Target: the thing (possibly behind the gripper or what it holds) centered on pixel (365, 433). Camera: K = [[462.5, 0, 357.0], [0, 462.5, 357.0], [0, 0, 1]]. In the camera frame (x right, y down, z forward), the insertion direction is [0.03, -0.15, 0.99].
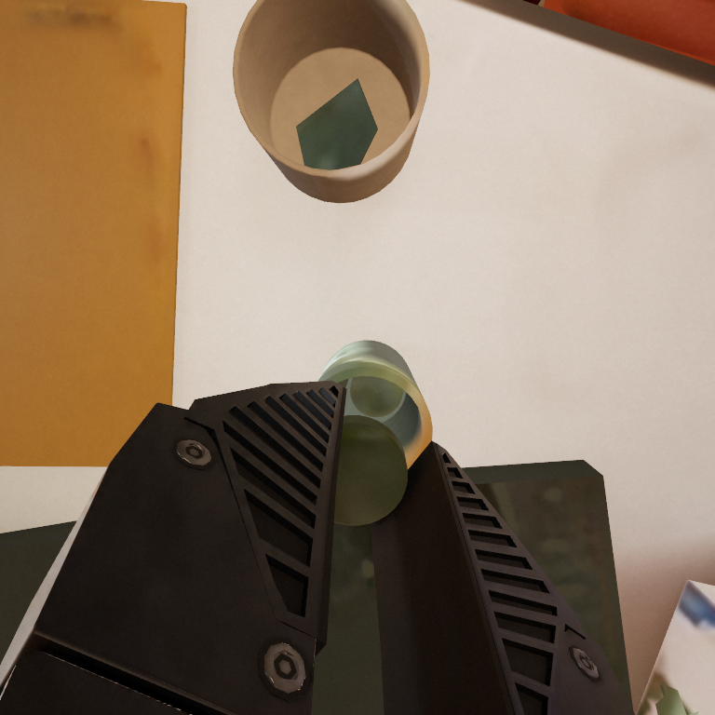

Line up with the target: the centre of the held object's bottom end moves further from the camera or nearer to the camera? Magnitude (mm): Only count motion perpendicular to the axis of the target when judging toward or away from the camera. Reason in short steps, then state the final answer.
Leading end at x=353, y=464, target at x=365, y=433
Gap along the axis ≈ 16.0 mm
Pushed straight in, it lands at x=355, y=442
Its miss has a component of 10.4 px further from the camera
Scale that way ≈ 3.39 px/mm
Offset = 10.4 / 3.39 = 3.1 mm
=> 3.1 mm nearer
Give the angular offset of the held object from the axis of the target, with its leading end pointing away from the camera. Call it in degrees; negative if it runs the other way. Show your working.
If it were straight, the held object would be seen about 22° from end-on
It's seen about 24° from end-on
Its back end leans 24 - 22 = 2° further from the camera, so its leading end points nearer to the camera
=> -2
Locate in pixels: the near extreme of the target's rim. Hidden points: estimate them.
x=369, y=375
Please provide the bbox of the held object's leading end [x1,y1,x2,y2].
[302, 414, 405, 512]
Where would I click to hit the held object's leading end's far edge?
x=351, y=512
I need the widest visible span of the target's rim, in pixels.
117
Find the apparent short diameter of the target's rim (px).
111
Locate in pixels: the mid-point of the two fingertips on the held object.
x=358, y=457
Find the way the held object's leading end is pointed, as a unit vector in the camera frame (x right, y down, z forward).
[0.03, -0.18, 0.98]
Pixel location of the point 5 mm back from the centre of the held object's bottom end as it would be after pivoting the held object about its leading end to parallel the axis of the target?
x=353, y=472
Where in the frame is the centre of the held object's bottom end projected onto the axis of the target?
x=365, y=453
